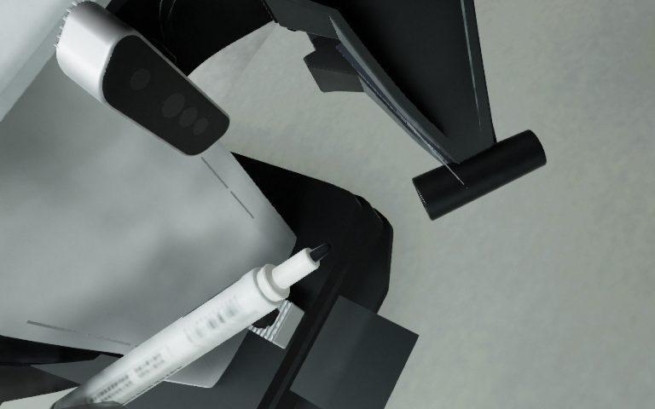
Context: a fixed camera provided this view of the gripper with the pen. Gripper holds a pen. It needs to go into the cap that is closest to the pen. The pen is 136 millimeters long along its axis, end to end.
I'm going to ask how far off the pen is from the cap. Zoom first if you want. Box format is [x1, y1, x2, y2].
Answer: [230, 110, 480, 360]
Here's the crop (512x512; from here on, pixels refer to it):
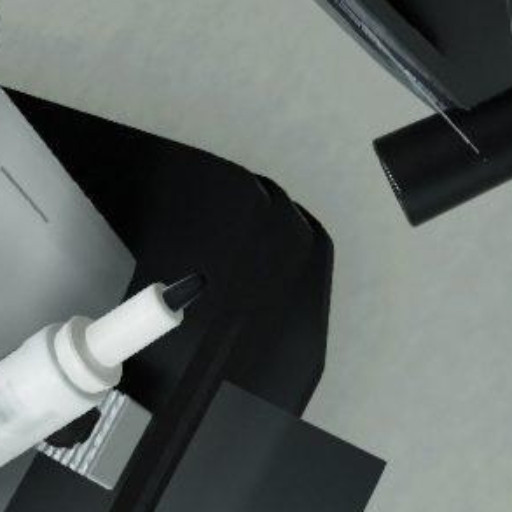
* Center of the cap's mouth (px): (391, 184)
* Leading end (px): (206, 277)
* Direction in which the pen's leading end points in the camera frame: [0.78, -0.53, -0.34]
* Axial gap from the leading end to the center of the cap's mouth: 31 mm
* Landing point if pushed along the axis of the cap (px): (394, 190)
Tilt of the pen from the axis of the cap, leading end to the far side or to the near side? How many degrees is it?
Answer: Near side, 12.6 deg
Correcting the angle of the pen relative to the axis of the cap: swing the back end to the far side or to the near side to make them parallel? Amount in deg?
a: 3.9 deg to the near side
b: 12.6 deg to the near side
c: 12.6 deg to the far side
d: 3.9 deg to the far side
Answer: b
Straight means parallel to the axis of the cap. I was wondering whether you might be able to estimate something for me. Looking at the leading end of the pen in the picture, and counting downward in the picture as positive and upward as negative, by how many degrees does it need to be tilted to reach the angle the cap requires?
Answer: +7.7°
